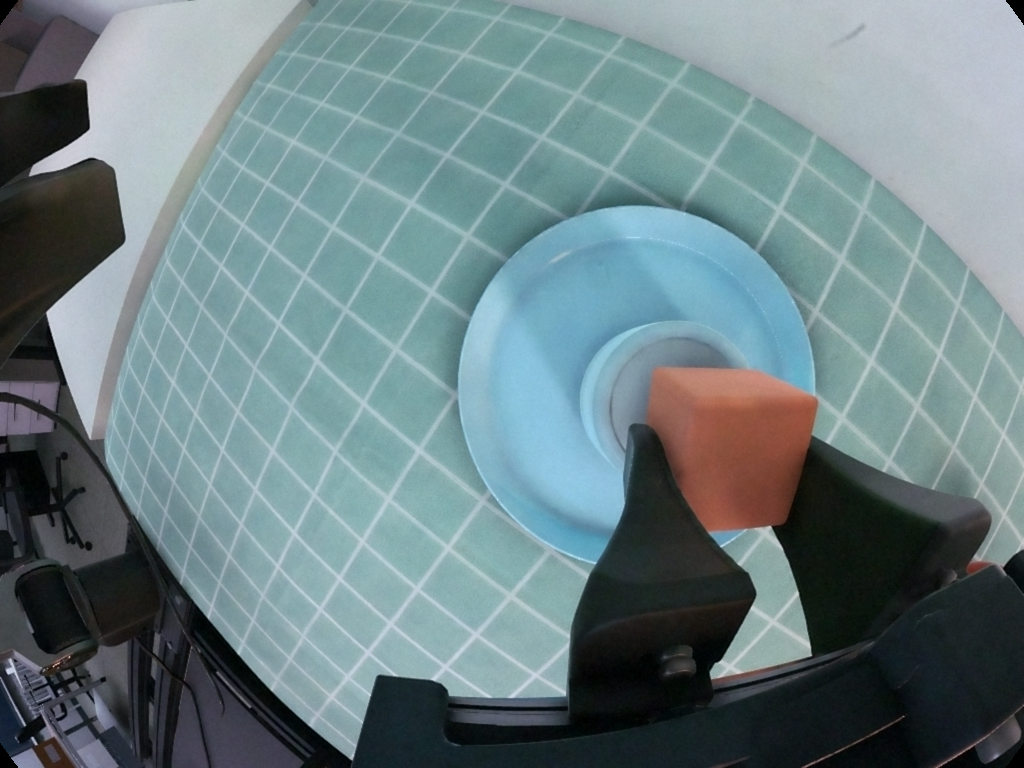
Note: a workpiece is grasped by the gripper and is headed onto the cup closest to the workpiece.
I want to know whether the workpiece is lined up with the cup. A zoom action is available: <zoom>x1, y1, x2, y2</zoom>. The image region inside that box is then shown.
<zoom>470, 230, 790, 550</zoom>
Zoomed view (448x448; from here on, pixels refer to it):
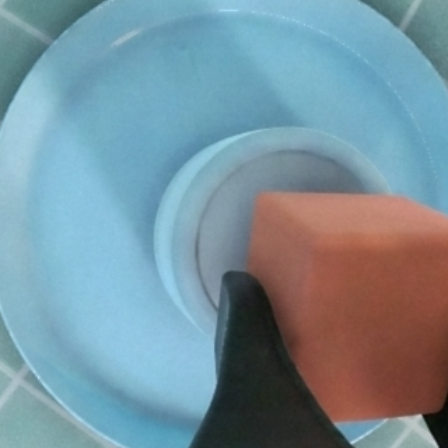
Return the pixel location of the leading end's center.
(322, 273)
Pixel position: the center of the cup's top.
(292, 249)
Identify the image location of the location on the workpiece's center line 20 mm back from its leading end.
(358, 309)
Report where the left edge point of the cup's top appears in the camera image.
(172, 249)
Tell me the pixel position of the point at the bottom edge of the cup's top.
(288, 368)
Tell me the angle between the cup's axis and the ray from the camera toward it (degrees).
9 deg
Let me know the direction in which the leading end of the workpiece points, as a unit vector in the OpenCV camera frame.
[0.06, -0.24, 0.97]
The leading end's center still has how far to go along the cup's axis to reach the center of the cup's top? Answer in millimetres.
Hard to tell from nearly end-on: probably 0 to 15 mm. A look from the side would help.
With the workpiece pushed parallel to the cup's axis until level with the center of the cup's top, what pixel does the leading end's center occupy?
(313, 269)
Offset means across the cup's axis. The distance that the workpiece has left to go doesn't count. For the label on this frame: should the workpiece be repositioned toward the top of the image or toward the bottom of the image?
Top
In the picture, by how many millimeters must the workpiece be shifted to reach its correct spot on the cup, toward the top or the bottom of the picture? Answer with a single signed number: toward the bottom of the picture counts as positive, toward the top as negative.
-4.6 mm
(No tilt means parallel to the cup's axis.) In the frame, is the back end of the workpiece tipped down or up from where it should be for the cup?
down
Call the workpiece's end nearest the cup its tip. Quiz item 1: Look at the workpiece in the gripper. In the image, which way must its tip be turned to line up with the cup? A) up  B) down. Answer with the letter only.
B
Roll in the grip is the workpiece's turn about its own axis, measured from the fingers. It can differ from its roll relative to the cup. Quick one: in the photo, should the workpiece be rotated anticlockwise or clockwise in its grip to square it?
It should be rotated anticlockwise in its grip.
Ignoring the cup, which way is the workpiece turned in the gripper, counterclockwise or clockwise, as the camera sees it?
It's turned clockwise in the gripper.
